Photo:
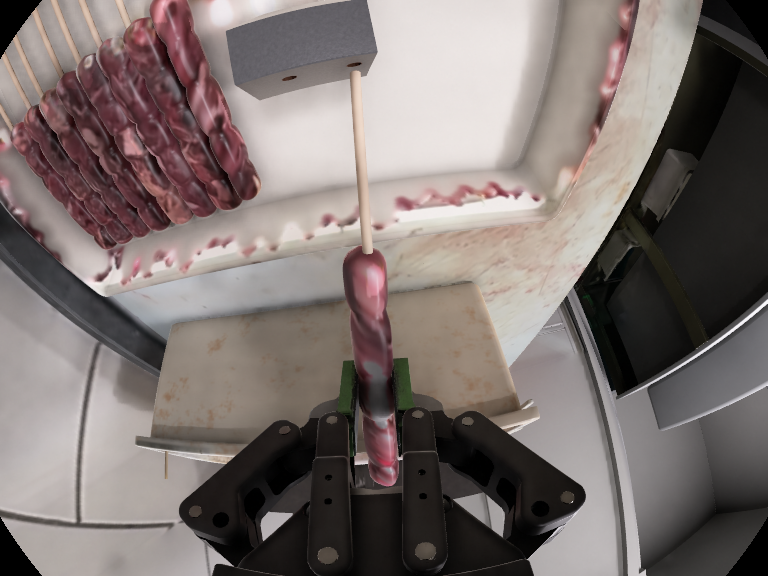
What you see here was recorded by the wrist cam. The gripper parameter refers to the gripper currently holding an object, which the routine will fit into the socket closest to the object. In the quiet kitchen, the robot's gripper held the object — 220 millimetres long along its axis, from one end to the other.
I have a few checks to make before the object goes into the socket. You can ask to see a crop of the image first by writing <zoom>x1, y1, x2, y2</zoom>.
<zoom>290, 20, 390, 120</zoom>
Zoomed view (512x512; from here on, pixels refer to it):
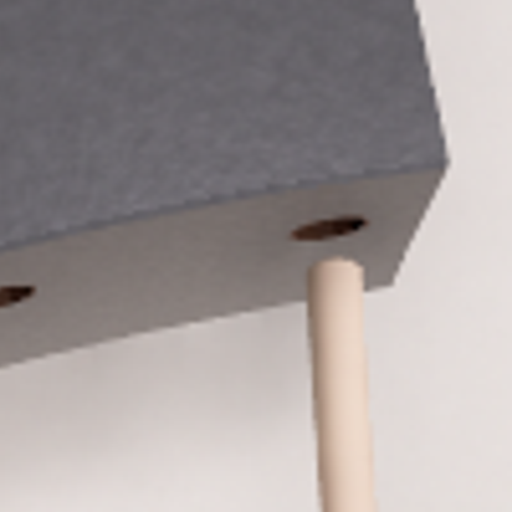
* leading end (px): (332, 265)
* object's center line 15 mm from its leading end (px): (344, 446)
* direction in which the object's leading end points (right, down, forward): [-0.06, -0.94, -0.33]
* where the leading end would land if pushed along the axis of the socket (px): (325, 229)
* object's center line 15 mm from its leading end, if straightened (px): (368, 447)
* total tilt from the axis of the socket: 10°
